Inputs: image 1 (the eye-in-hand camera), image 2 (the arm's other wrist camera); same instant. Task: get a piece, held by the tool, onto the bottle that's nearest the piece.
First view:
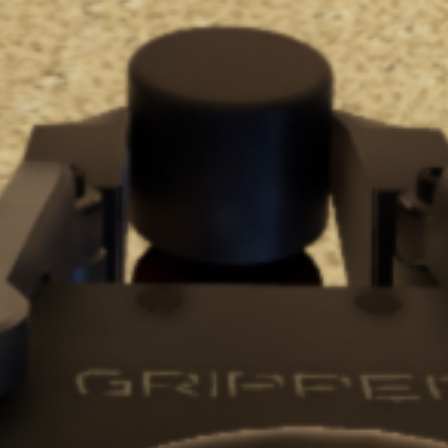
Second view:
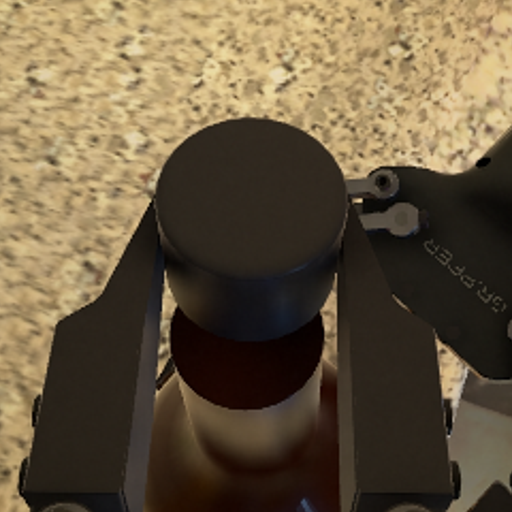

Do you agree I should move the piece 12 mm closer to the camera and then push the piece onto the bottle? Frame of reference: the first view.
No. Tilt the piece's top 5.0° closer to the camera, pivoting on its bottom. Then make that move, and push it straight on.
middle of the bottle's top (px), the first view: [226, 276]
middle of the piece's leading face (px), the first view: [226, 209]
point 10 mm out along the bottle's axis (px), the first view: [226, 216]
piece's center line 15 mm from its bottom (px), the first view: [228, 118]
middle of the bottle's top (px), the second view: [246, 331]
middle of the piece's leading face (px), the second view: [251, 263]
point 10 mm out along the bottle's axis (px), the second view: [245, 312]
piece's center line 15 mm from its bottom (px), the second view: [251, 220]
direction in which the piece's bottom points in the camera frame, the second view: [-0.05, 0.50, 0.86]
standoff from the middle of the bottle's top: 3 mm
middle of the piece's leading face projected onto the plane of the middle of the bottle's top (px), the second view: [251, 269]
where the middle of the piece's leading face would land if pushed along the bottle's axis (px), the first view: [227, 226]

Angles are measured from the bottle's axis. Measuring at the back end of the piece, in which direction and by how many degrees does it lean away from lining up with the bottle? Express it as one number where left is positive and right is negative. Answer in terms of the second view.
-2.2°

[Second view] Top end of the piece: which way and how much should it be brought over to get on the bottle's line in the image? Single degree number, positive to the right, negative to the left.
-2.2°

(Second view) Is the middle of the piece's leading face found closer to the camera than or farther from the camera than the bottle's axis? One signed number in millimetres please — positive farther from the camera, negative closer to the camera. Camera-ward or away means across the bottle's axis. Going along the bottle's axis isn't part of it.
12

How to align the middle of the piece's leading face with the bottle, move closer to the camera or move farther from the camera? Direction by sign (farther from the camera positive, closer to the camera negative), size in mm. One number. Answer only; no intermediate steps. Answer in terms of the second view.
-12
